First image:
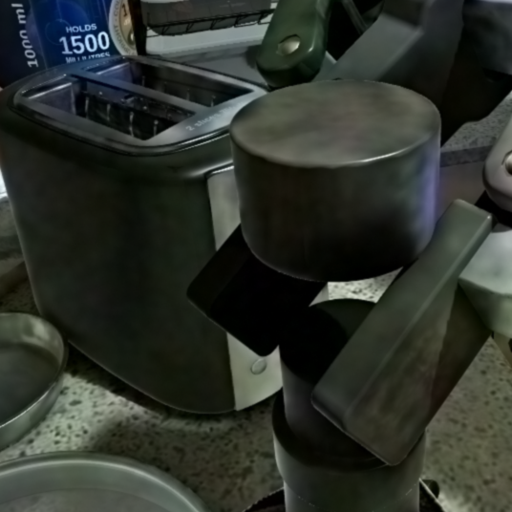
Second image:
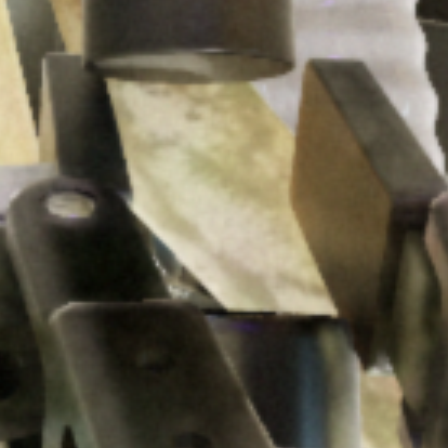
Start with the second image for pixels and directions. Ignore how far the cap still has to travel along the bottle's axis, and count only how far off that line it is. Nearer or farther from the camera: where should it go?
nearer
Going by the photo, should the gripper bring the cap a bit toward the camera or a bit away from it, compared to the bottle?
A bit toward the camera, 4.6 mm.
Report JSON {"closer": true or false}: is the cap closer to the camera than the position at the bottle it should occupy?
{"closer": false}
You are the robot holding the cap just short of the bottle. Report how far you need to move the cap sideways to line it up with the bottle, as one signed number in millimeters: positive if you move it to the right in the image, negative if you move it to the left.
-3.0 mm
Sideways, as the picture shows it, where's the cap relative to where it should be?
Too far right
